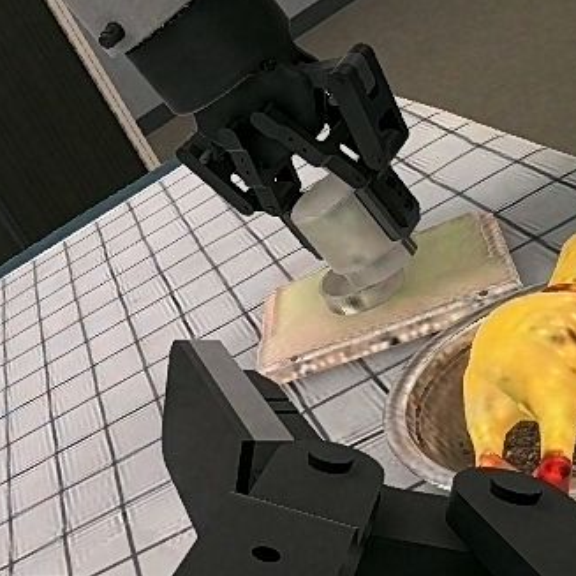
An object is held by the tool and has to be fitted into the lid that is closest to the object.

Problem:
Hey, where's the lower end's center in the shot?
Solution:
[383, 261]
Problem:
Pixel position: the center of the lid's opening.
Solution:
[356, 273]
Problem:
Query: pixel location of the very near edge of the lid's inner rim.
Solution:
[364, 288]
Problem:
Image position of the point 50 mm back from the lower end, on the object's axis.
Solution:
[330, 196]
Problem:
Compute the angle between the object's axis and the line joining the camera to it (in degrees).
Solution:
66°
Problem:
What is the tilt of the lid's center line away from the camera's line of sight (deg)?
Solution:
63°
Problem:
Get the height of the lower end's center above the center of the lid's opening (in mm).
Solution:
5 mm
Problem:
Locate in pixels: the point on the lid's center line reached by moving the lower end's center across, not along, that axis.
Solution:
[353, 266]
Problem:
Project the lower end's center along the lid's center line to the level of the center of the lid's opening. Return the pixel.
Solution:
[387, 268]
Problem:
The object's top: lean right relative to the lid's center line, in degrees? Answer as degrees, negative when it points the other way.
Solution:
-10
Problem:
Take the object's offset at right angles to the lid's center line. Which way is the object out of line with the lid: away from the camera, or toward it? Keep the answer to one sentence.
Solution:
It is out of line toward the camera.
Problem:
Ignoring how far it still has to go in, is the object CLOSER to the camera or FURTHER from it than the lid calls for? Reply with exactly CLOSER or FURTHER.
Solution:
CLOSER
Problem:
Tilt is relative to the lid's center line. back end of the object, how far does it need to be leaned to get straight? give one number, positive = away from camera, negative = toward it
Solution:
-3°
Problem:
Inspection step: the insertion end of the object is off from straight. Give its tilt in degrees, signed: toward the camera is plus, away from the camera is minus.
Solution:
3°
